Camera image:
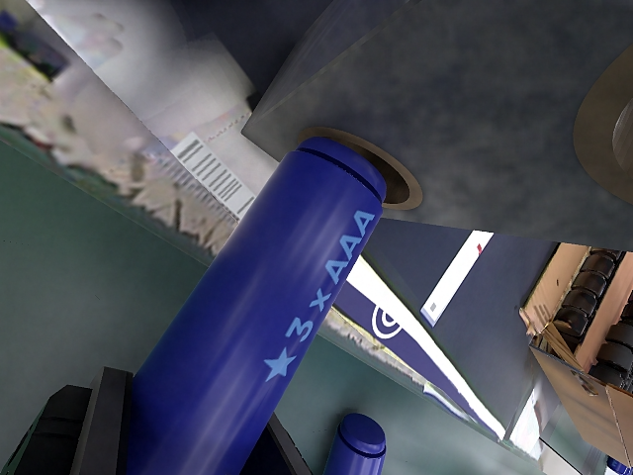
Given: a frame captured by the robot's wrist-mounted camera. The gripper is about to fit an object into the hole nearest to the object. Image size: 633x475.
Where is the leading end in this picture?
(346, 165)

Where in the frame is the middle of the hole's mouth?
(356, 174)

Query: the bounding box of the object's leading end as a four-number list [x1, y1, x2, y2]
[305, 133, 388, 192]

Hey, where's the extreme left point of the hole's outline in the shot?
(308, 146)

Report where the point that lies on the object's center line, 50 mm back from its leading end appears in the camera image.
(254, 314)

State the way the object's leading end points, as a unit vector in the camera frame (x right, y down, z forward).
[0.52, -0.85, 0.08]

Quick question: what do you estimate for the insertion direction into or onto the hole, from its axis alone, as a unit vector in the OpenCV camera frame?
[0.49, -0.87, 0.11]

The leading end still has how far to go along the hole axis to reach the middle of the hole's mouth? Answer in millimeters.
1.5 mm

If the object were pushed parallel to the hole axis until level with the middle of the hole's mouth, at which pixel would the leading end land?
(348, 161)

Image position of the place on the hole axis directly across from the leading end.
(354, 177)

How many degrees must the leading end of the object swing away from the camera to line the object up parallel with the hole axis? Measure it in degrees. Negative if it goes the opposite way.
2

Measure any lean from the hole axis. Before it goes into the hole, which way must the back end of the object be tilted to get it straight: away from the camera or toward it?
The back end must be tilted 2° toward the camera.

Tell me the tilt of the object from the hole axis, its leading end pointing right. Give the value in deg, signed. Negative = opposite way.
2

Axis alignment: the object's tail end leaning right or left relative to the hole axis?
left

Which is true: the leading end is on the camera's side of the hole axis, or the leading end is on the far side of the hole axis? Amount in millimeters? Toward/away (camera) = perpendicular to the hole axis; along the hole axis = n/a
camera's side, 5.3 mm
